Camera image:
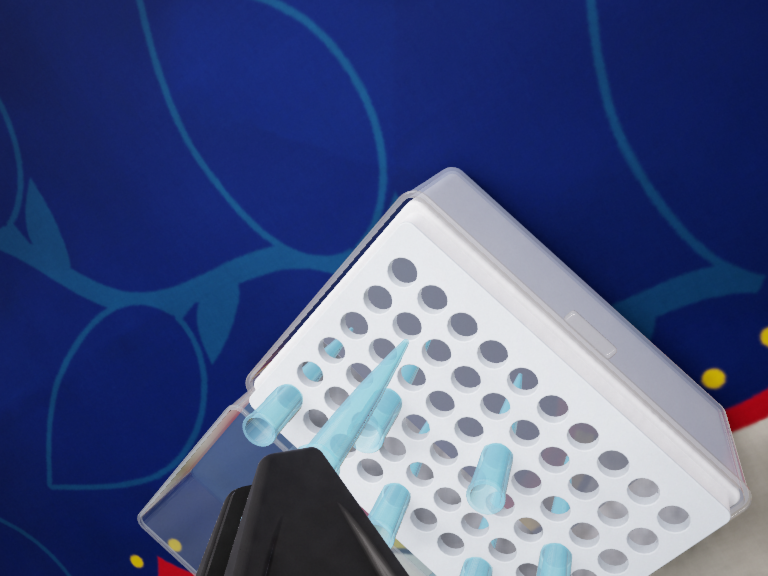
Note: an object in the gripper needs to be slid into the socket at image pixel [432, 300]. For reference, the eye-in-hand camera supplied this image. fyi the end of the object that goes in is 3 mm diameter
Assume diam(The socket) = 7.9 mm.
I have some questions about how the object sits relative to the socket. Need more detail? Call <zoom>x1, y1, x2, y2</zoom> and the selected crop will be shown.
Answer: <zoom>310, 260, 500, 450</zoom>
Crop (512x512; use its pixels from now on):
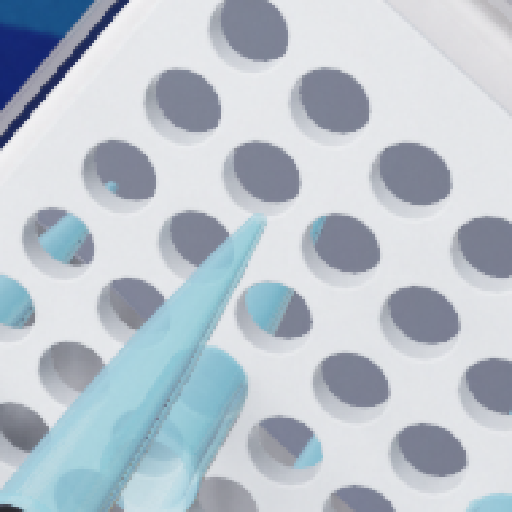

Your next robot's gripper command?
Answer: Tilt the object's back end 3° toward the top of the picture, pivoting on its leading end. Move the object 3.8 mm toward the top of the picture. Then push it straight in.
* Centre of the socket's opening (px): (329, 108)
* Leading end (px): (259, 220)
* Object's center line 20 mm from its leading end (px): (183, 325)
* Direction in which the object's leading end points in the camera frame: [0.33, -0.36, 0.88]
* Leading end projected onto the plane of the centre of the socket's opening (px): (313, 144)
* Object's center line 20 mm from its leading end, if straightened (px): (190, 316)
